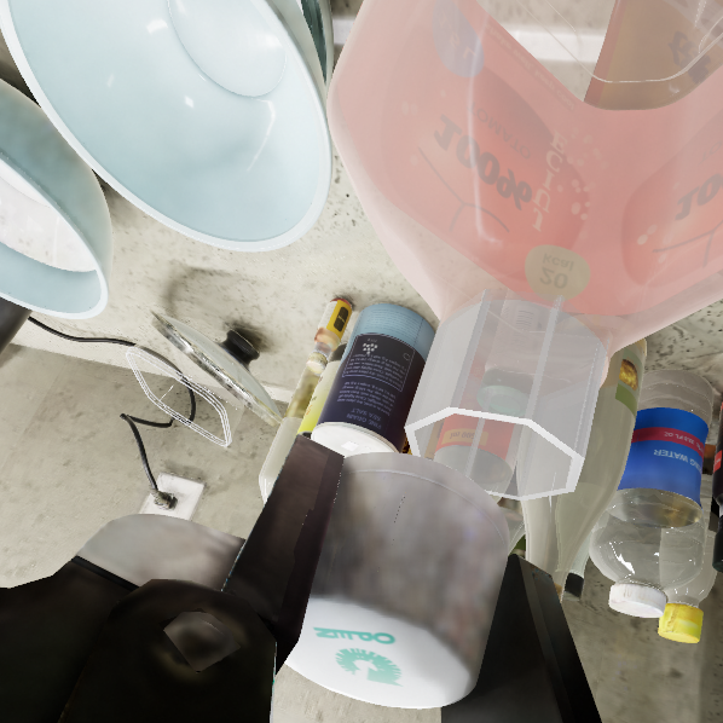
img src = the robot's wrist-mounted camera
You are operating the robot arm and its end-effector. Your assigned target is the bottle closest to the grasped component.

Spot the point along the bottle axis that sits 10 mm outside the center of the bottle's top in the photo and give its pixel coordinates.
[473, 520]
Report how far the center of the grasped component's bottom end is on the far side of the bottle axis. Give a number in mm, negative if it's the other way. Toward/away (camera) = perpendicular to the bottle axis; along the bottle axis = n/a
+8
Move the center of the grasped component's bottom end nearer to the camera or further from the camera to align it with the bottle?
Nearer
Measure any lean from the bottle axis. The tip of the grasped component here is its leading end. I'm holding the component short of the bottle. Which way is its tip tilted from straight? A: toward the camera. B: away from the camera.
B
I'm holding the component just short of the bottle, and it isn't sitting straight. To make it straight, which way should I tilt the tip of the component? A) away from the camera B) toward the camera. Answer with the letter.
B
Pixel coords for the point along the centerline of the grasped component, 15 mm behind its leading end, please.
[381, 607]
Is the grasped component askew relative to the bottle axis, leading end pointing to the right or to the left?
Left
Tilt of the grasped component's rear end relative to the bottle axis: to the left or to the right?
Right
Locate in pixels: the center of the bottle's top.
[490, 459]
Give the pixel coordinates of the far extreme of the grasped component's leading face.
[393, 582]
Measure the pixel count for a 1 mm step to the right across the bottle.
6.8
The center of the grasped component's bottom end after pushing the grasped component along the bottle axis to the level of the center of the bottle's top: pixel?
[424, 465]
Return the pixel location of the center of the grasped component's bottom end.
[404, 527]
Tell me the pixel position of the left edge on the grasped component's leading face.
[306, 501]
